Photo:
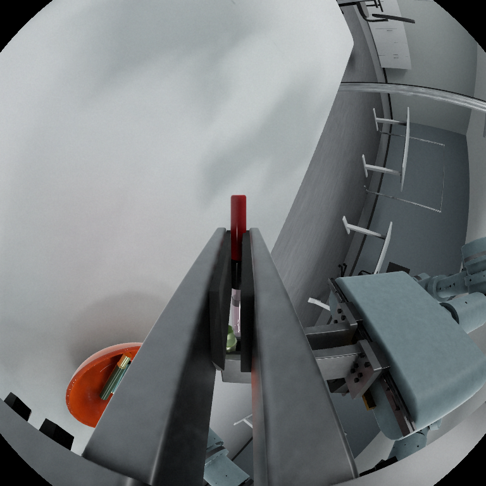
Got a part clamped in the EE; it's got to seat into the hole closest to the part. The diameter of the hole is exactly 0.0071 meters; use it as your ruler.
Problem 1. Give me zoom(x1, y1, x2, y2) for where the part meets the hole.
zoom(180, 280, 290, 390)
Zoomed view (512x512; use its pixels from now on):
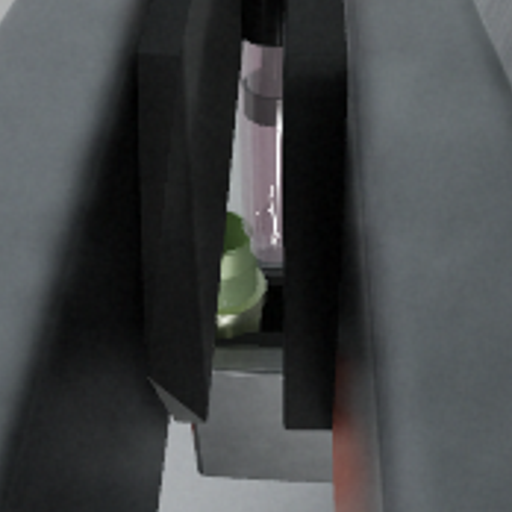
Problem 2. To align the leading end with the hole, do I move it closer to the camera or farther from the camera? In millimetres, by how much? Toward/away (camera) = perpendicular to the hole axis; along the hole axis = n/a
8.2 mm farther
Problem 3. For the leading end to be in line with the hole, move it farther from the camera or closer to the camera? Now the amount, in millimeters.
8.2 mm farther
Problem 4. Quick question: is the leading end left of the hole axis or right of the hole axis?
Right
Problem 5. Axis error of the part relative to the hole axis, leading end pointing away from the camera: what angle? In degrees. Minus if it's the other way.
-5
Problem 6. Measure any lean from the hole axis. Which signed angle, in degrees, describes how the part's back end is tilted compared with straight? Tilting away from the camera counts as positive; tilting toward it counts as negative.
+5°
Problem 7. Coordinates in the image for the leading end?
(275, 247)
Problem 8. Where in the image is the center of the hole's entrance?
(220, 232)
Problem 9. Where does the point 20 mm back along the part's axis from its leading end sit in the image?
(274, 106)
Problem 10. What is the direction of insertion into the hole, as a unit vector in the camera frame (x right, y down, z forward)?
[-0.01, 0.92, 0.39]
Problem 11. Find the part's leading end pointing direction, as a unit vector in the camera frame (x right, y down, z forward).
[0.00, 0.95, 0.31]
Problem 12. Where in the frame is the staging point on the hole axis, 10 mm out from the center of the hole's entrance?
(217, 175)
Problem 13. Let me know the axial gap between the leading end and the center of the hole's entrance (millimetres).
5.8
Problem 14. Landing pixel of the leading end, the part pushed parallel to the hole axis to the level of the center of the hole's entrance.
(275, 279)
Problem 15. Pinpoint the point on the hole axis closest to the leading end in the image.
(219, 200)
